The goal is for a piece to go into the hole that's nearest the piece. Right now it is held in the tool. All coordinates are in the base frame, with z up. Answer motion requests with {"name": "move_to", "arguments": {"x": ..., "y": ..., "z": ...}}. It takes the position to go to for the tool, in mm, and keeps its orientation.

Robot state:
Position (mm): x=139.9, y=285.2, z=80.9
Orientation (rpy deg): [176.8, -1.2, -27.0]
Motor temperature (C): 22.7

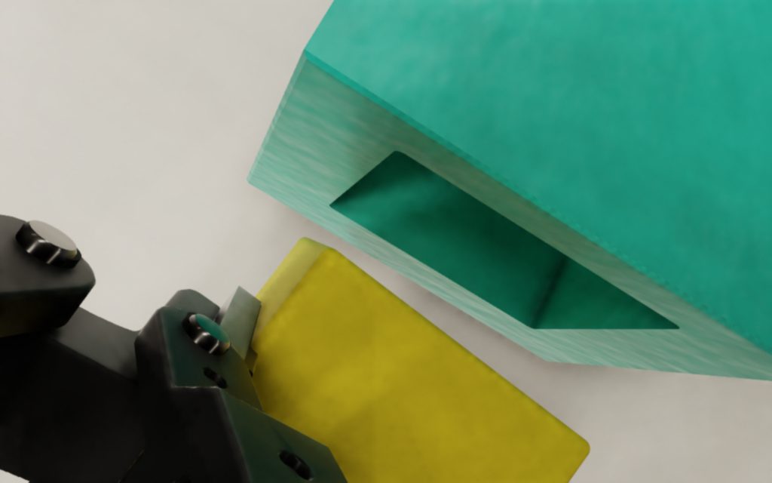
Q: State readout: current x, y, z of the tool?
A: x=139.9, y=285.2, z=80.9
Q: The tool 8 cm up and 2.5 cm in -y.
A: {"name": "move_to", "arguments": {"x": 139.9, "y": 260.2, "z": 160.9}}
